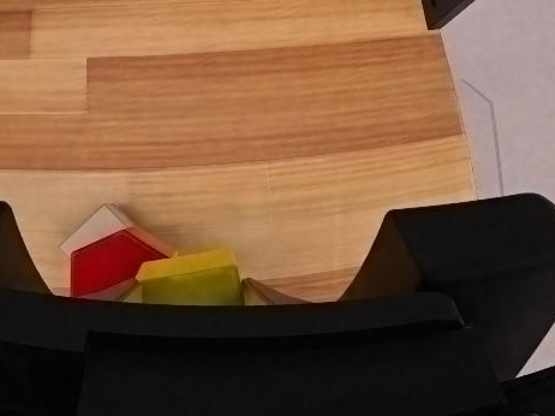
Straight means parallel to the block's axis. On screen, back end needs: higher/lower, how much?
Higher, 5°
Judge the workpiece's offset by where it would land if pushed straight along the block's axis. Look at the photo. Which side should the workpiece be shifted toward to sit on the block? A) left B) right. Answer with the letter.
A
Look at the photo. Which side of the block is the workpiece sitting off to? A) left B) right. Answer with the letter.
B
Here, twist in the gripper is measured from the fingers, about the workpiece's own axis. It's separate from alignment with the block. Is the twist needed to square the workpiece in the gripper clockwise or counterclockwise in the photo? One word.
clockwise
